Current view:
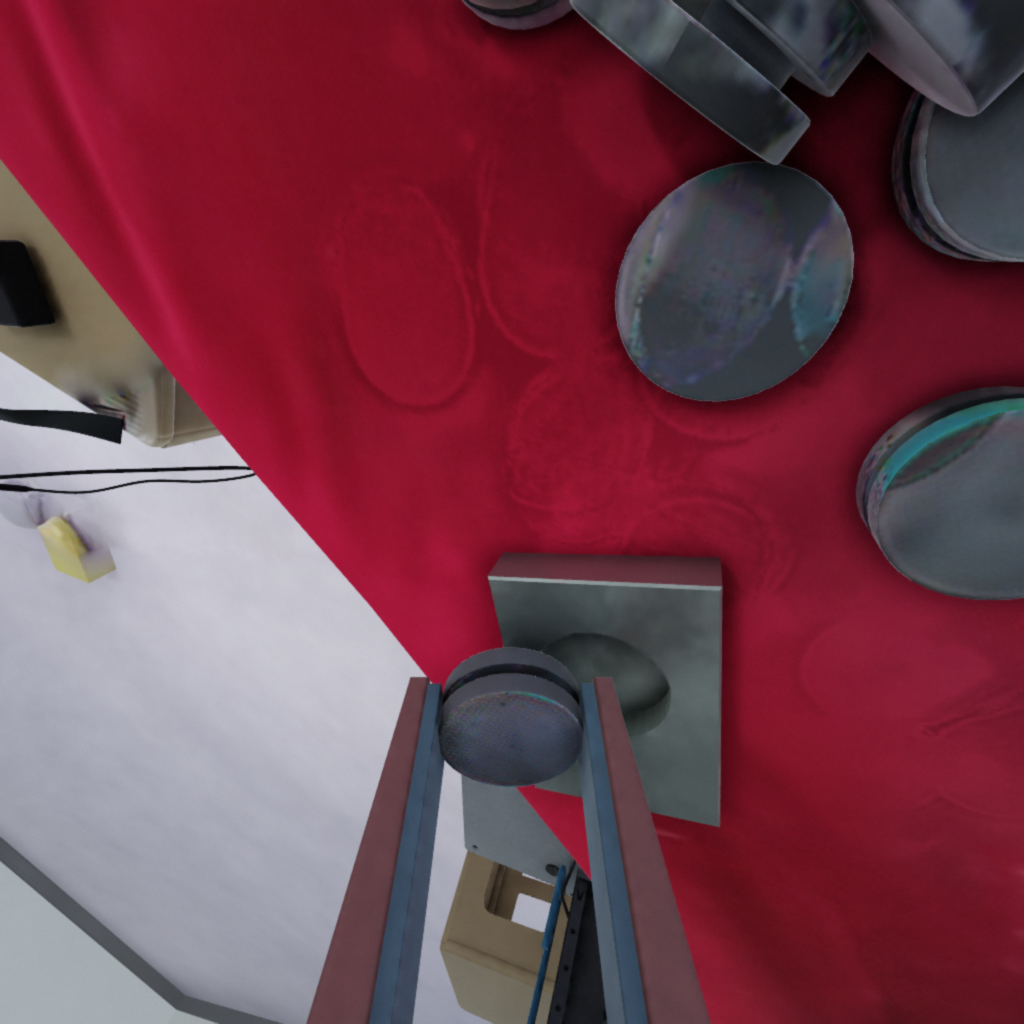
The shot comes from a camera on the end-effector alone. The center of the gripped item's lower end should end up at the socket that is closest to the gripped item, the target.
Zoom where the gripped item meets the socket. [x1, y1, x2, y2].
[260, 460, 730, 930]
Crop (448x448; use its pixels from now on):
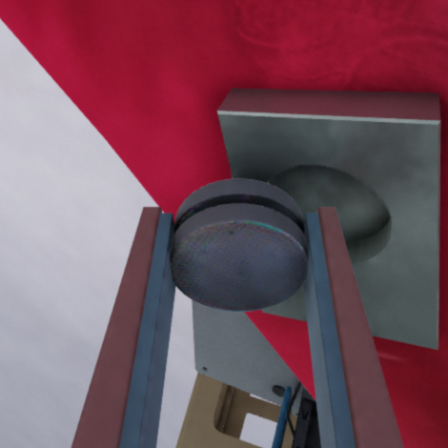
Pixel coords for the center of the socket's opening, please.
(323, 216)
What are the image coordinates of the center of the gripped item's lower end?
(239, 225)
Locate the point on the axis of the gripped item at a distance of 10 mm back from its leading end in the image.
(239, 259)
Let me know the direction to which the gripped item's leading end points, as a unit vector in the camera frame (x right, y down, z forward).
[0.01, -0.48, 0.88]
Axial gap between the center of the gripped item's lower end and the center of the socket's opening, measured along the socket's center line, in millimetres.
9 mm
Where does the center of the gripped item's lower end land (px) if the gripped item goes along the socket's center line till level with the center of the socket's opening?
(250, 198)
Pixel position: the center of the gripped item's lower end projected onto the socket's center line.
(316, 245)
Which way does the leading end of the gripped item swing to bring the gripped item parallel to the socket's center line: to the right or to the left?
right
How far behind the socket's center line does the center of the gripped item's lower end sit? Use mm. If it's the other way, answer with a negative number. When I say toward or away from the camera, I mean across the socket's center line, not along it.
4
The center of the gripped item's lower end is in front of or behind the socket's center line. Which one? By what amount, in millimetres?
4 mm behind
